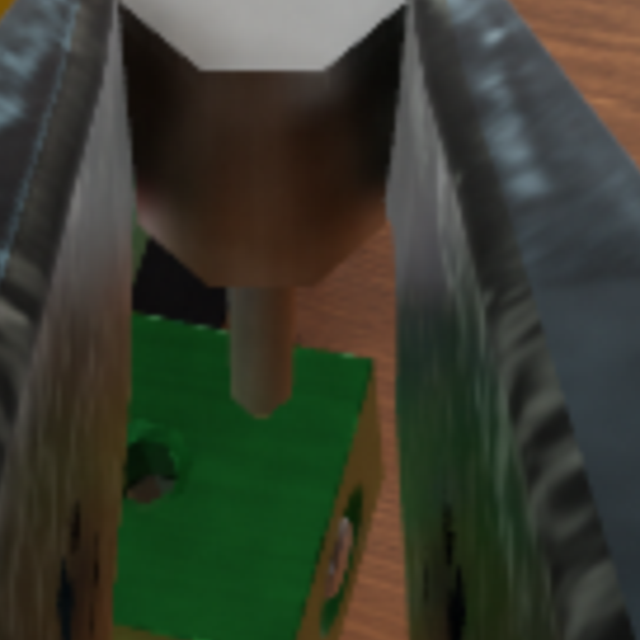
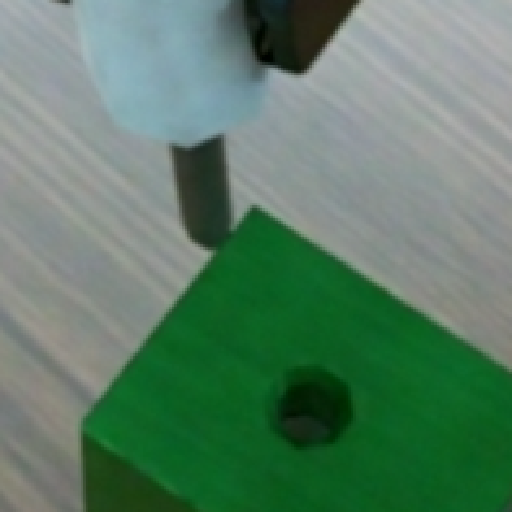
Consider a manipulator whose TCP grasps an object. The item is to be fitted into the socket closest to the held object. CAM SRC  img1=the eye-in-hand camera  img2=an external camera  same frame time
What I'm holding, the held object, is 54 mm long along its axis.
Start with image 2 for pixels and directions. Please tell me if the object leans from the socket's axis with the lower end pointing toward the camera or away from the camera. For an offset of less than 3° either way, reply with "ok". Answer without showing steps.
ok

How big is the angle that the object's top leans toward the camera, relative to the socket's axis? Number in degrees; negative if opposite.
-0.3

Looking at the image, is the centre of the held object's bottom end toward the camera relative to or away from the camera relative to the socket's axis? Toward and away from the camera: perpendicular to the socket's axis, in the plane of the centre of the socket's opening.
Away

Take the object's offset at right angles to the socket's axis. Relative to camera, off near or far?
Far
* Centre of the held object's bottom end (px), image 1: (261, 408)
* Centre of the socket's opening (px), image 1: (141, 465)
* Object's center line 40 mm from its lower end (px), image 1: (262, 111)
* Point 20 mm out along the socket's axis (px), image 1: (104, 367)
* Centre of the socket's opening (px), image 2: (308, 406)
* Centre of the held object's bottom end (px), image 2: (211, 242)
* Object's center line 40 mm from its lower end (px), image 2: (177, 7)
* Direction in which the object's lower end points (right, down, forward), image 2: [0.08, 0.39, 0.92]
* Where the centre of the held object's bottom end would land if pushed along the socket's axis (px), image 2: (206, 332)
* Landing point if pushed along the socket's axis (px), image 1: (281, 501)

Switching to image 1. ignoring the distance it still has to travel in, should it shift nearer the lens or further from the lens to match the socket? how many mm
further from the lens, 6.5 mm

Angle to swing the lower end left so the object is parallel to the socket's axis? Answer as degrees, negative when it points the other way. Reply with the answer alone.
-4.9

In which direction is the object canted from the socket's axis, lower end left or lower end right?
Left
